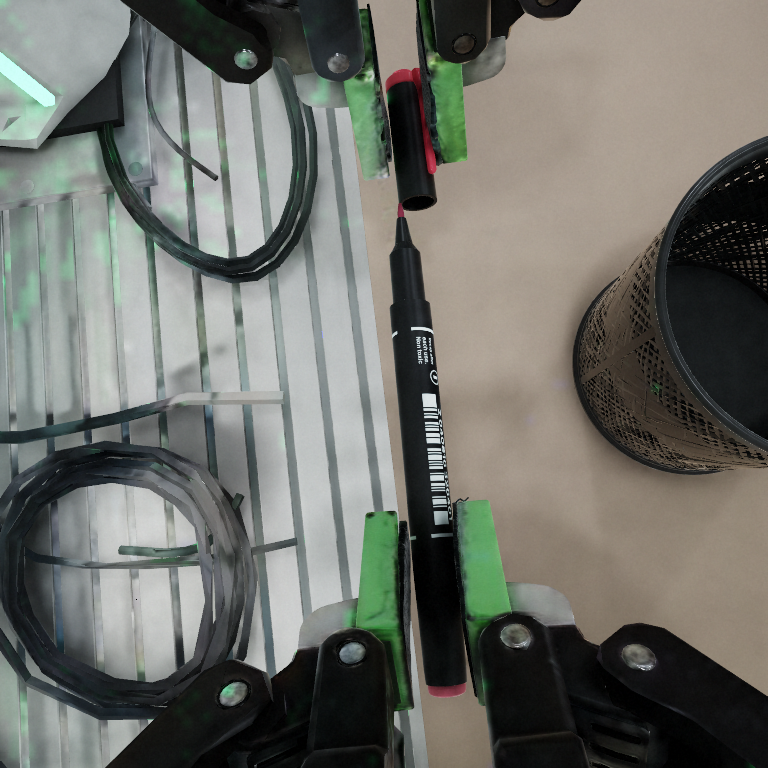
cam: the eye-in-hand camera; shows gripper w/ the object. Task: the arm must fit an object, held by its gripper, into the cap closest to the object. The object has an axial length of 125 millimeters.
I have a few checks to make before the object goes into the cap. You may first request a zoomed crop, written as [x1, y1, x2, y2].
[320, 140, 470, 290]
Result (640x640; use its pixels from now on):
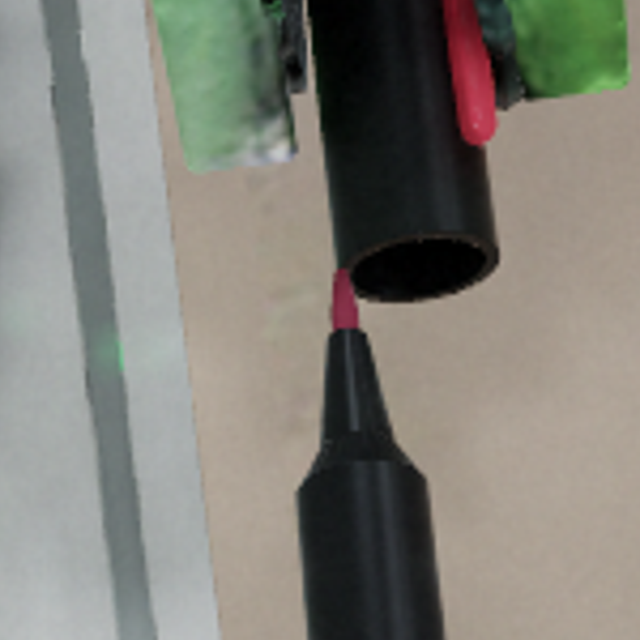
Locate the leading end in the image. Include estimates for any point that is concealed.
(340, 269)
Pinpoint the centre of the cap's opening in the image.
(418, 268)
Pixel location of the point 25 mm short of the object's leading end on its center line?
(375, 623)
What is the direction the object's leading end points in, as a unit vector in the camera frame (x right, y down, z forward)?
[-0.08, -0.96, 0.27]
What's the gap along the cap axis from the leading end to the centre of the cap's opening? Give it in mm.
0.3 mm
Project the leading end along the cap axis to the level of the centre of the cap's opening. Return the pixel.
(339, 264)
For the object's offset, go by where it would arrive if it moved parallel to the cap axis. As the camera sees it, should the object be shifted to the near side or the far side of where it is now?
the far side
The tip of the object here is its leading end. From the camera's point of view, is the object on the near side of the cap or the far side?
The near side.
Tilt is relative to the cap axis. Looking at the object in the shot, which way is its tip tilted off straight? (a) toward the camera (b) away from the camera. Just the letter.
b
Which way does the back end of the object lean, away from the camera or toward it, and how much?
Toward the camera, 7.7 degrees.
